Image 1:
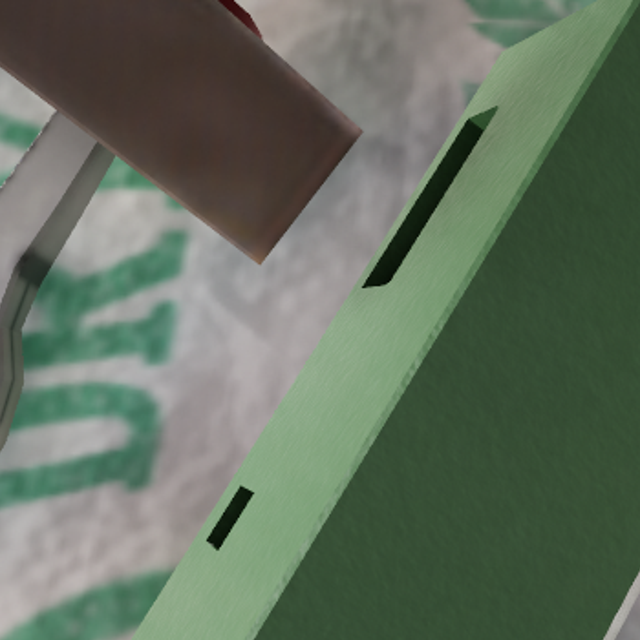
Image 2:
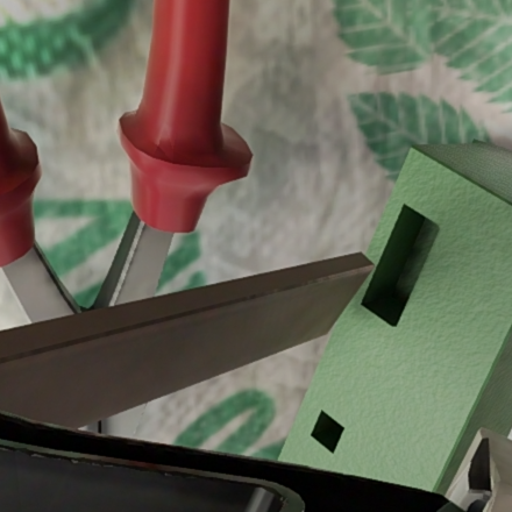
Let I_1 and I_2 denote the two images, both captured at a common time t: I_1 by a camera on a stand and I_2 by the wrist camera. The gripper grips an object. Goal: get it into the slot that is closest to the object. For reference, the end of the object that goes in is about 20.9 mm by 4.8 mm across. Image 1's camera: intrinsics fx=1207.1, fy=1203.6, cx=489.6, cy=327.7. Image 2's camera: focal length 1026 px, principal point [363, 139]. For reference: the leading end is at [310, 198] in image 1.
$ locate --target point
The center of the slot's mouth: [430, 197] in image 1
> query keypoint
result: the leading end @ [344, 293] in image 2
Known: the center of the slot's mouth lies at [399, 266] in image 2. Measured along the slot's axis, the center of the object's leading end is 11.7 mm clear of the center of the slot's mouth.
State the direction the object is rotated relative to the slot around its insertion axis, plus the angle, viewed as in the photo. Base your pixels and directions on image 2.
clockwise, 11°

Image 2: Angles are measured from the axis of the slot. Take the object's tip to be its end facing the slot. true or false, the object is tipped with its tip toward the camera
false

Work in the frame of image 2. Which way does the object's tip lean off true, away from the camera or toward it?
Away

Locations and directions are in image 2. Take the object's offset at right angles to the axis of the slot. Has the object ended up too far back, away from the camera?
Yes

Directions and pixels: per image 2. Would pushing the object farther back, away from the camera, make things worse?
Yes

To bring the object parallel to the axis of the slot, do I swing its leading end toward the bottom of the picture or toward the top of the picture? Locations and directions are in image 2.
down

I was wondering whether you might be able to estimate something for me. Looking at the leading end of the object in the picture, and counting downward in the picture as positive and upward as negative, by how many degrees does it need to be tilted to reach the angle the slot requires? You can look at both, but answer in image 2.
+2°

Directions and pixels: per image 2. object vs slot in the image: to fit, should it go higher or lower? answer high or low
high

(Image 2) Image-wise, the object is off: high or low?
Low
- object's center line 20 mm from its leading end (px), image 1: [178, 90]
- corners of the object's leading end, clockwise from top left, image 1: [357, 131], [367, 134], [261, 266], [254, 260]
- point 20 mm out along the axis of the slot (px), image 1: [297, 99]
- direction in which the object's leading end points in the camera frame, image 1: [0.70, 0.58, 0.41]
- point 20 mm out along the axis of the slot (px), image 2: [350, 276]
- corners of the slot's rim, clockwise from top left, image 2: [403, 203], [441, 226], [395, 329], [360, 304]
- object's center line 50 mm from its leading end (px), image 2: [212, 334]
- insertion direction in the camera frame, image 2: [0.55, -0.01, 0.83]
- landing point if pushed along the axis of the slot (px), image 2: [373, 287]
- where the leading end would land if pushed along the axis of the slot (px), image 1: [386, 252]

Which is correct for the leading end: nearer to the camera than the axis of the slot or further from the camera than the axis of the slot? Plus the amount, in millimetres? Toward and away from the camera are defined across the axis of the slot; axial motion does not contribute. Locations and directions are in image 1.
further, 1.8 mm

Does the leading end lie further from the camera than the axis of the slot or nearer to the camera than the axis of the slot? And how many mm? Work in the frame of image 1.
further, 1.8 mm

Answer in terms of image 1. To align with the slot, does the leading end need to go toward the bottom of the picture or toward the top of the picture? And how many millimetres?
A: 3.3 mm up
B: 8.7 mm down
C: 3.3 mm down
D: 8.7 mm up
D
